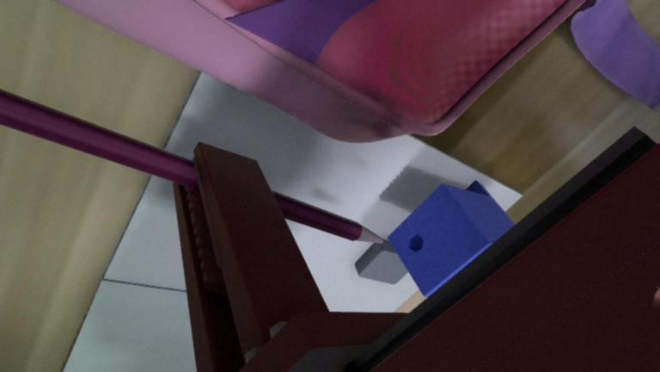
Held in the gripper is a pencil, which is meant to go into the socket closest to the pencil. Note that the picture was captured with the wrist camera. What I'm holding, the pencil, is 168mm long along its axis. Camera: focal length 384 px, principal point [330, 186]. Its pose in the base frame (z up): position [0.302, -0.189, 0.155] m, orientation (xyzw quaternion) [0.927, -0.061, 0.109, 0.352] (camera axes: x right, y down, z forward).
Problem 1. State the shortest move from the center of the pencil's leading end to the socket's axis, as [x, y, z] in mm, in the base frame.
[0.3, 0.8, -0.9]
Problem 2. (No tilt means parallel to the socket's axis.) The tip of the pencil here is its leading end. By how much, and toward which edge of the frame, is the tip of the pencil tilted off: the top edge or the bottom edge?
11° toward the bottom edge
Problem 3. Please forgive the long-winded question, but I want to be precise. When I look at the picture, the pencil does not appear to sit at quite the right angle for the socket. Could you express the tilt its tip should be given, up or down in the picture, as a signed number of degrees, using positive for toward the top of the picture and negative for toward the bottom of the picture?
+11°
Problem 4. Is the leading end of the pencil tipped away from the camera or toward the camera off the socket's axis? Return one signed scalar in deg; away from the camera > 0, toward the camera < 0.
-5
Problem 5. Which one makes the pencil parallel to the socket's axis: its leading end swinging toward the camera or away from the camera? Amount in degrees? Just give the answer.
Away, 5°
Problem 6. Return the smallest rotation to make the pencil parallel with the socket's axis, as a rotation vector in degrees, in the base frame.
[8, 9, 4]
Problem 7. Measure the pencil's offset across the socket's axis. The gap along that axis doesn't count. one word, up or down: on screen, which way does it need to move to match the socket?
up
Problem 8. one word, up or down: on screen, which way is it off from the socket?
down
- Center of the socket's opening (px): [415, 242]
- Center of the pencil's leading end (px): [388, 243]
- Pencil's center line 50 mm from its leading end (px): [302, 213]
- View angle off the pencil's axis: 43°
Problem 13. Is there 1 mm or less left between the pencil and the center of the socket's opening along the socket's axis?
No
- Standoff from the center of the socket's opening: 22.0 mm
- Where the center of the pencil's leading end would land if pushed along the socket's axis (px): [415, 244]
